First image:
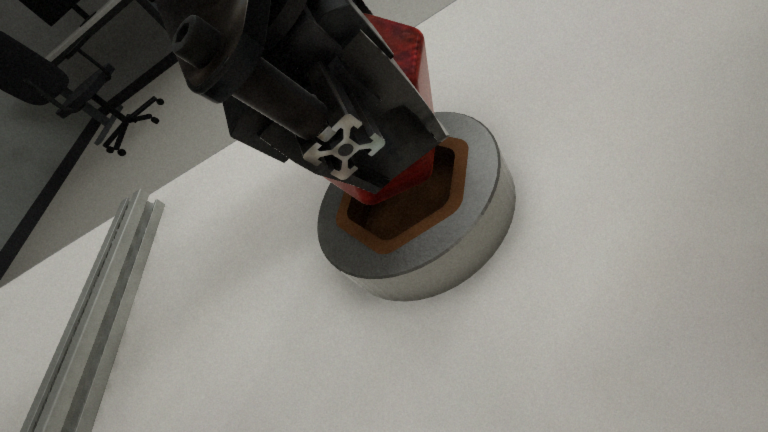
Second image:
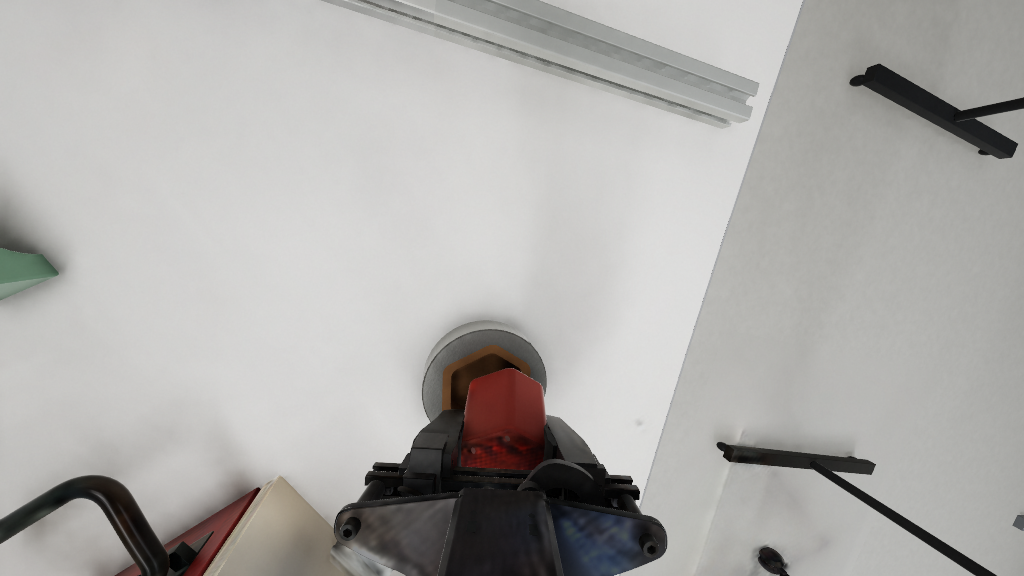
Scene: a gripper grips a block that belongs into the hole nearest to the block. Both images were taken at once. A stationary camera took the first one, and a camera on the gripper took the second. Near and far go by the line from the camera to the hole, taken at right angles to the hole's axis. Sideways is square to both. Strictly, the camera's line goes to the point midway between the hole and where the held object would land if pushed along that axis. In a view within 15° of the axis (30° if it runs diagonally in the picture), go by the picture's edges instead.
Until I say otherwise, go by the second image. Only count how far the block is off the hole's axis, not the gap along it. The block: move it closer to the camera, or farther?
Closer
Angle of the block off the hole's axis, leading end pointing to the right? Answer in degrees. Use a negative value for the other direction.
17
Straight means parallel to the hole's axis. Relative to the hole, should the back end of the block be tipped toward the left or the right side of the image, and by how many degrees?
Toward the right side, 17 degrees
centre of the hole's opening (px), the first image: (398, 185)
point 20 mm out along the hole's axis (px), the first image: (369, 148)
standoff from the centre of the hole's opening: 8.9 mm
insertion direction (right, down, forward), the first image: [0.50, 0.55, 0.67]
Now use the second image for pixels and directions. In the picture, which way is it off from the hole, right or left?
right
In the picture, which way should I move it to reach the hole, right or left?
left
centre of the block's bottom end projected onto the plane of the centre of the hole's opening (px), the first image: (391, 171)
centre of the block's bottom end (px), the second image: (505, 396)
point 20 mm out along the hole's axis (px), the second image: (492, 408)
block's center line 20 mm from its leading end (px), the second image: (504, 425)
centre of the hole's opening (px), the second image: (487, 389)
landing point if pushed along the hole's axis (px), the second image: (502, 389)
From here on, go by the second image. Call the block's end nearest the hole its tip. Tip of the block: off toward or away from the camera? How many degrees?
Toward, 10°
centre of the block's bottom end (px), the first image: (379, 155)
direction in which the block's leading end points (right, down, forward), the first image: [0.20, 0.52, 0.83]
